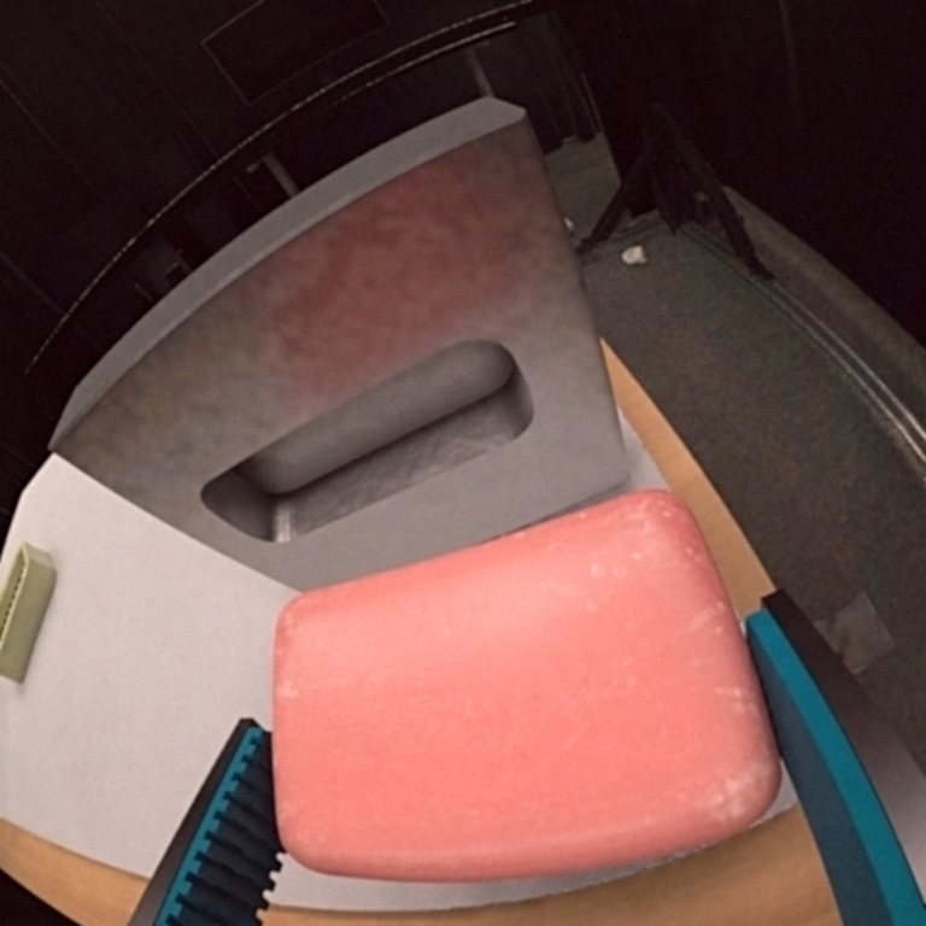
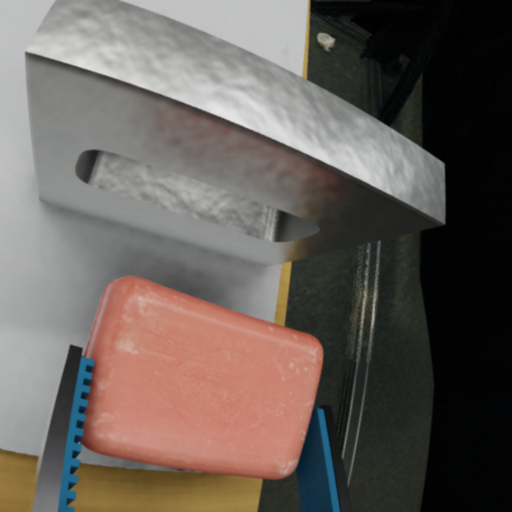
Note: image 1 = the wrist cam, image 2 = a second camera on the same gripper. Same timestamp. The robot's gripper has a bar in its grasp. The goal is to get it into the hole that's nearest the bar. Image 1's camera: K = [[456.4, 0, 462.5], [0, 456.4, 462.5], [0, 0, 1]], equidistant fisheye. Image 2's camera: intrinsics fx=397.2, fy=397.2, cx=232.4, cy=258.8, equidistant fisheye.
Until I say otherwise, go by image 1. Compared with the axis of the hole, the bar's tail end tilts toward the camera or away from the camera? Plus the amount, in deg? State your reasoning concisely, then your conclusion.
If it were straight, the bar would be seen about 65° from end-on
It's seen about 65° from end-on
Its tail end leans 65 - 65 = 0°
Answer: 0 degrees
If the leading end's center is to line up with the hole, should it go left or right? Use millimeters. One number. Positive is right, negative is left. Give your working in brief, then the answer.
Leading end at [471, 566], hole at [355, 461]
Gap along the axis ≈ 30.7 mm
Pushed straight in, it lands at [440, 443]
Its miss has a component of 86.3 px right
Scale that way ≈ 4.49 px/mm
Offset = 86.3 / 4.49 = 19.2 mm
Answer: -19.2
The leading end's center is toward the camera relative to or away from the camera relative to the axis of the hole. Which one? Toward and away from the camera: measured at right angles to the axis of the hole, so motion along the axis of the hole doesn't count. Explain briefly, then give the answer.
Image 1: leading end at [471, 566], hole at [355, 461]
Image 2: leading end at [222, 308], hole at [198, 202]
Let g be the gap along the axis, d the offset away from image 1's camera, and s the offset to the right in image 1
s ≈ 19.2 mm
In image 1 it looks 21.0 mm out along the axis: 0.76 g + 0.64 d - 0.08 s = 21.0
In image 2 it looks 15.6 mm across the axis (right is positive): -0.64 d + 0.77 s = 15.6
Solving: g = 30.7 mm, d = -1.3 mm
Answer: toward
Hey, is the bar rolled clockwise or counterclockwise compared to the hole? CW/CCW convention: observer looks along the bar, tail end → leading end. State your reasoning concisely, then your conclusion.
Across its leading end, its midline runs from [315, 607] to [660, 503]
Matched to the hole, that would run from [318, 609] to [659, 501]
So it's rolled about 2° clockwise
Answer: clockwise
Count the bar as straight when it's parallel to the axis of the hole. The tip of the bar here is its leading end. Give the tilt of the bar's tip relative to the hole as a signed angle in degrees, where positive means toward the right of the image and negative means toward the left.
+5°
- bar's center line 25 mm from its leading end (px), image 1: [492, 699]
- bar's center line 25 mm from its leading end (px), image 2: [204, 380]
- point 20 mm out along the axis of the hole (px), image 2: [185, 262]
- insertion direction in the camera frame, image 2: [0.18, -0.96, 0.22]
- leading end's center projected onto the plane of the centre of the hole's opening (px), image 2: [239, 223]
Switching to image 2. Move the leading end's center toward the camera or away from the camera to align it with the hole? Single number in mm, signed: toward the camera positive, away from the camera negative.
12.2
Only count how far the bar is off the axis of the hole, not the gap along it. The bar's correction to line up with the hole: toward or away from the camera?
Toward
